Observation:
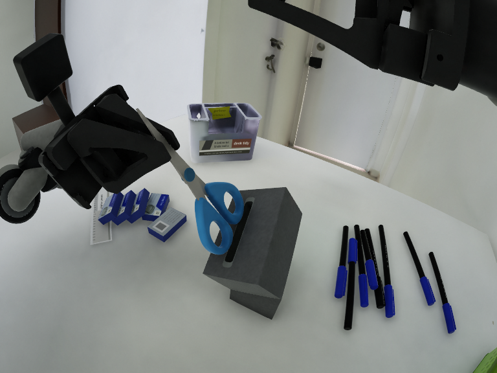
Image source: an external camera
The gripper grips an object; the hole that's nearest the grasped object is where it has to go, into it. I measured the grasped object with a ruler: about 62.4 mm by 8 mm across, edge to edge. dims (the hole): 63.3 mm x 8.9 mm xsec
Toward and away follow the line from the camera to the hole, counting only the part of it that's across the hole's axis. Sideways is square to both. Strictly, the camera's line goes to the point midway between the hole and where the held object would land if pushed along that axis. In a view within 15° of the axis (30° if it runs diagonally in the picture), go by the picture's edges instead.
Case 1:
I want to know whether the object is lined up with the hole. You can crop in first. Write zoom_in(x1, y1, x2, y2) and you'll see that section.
zoom_in(20, 70, 260, 310)
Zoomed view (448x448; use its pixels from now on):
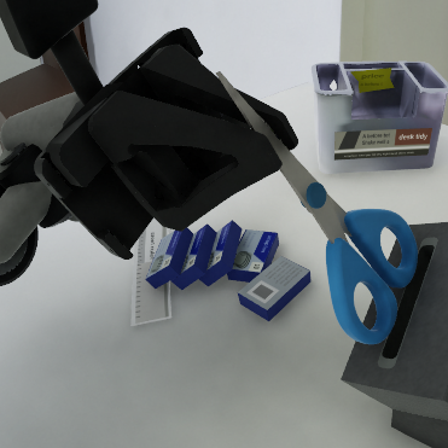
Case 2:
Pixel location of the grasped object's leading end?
[399, 299]
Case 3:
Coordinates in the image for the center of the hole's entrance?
[409, 298]
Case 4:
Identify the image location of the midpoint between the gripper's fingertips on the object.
[282, 141]
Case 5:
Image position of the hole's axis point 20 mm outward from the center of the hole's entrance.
[387, 277]
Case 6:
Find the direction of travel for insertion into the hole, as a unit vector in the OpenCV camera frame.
[0.48, 0.61, 0.64]
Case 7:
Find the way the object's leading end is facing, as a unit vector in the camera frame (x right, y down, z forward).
[0.41, 0.65, 0.64]
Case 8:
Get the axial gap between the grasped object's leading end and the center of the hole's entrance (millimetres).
3.9
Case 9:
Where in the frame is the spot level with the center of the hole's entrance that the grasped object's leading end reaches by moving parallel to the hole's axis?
[403, 303]
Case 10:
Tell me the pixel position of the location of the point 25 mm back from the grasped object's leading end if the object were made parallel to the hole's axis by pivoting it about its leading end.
[370, 272]
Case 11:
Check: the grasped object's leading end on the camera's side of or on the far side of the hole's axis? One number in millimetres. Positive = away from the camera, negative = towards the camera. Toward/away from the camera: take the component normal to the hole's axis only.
0.7
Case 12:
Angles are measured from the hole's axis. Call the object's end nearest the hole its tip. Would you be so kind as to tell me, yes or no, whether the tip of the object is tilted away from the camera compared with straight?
Yes
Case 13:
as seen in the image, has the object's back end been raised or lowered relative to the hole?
it's been raised.
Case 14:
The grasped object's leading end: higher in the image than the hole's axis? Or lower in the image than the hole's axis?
lower
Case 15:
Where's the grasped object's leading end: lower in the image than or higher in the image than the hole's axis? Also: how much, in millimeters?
3.4 mm lower
